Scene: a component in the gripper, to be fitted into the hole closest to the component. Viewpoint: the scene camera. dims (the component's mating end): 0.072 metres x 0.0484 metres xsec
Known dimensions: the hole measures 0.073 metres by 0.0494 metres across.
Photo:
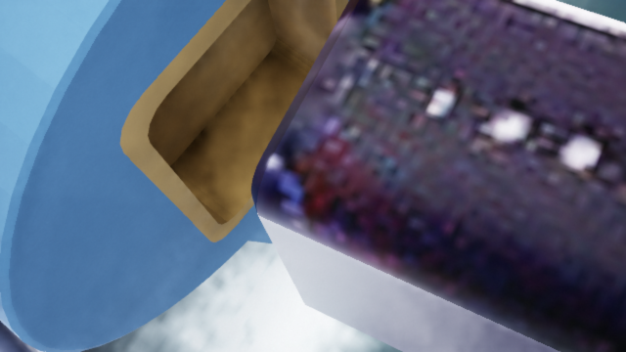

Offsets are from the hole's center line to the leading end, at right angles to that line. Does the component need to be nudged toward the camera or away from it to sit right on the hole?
Away from it
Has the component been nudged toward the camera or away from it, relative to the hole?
Toward it
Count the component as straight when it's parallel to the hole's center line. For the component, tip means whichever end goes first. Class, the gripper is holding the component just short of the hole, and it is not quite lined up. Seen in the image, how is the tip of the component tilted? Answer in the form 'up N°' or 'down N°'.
down 13°
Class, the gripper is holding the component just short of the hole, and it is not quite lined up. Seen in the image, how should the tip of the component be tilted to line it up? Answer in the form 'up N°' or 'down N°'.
up 13°
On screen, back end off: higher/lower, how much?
Higher, 13°
